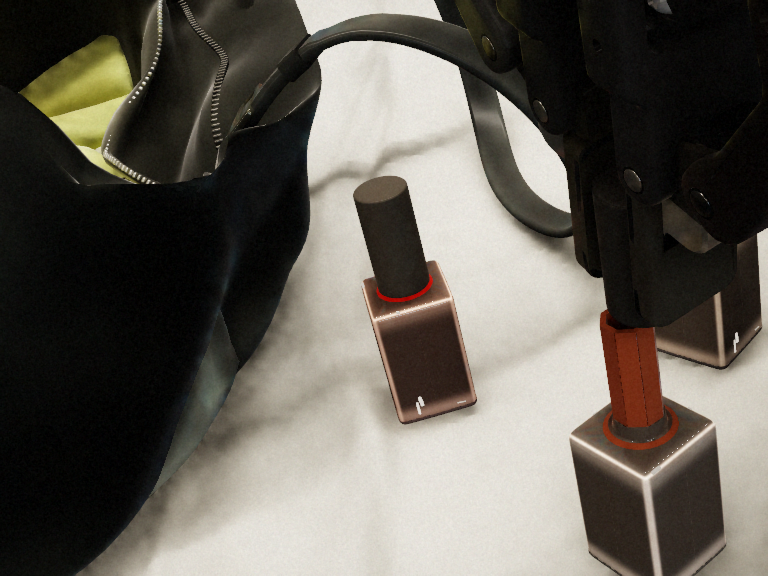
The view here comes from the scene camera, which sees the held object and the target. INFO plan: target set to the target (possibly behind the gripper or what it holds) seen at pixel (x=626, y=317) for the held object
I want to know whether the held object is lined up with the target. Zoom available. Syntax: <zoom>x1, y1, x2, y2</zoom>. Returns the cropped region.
<zoom>550, 240, 740, 430</zoom>
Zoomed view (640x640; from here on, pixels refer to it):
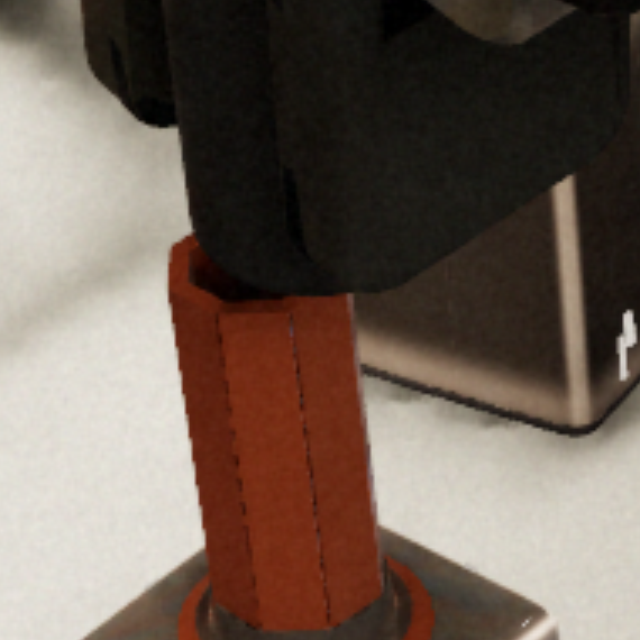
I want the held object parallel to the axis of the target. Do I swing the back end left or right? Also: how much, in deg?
left, 1 deg
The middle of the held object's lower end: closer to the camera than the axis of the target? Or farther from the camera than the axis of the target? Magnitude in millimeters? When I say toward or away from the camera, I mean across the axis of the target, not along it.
closer, 6.2 mm
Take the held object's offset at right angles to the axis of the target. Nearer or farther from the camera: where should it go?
farther
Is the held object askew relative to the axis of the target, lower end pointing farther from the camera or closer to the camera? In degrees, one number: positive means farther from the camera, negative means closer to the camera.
12
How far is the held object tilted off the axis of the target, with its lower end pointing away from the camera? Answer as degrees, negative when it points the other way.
12
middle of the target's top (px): [256, 261]
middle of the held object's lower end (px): [319, 205]
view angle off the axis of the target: 55 deg
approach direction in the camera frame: [0.22, 0.82, 0.52]
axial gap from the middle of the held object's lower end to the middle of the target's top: 8.4 mm
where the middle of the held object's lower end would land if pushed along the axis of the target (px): [331, 307]
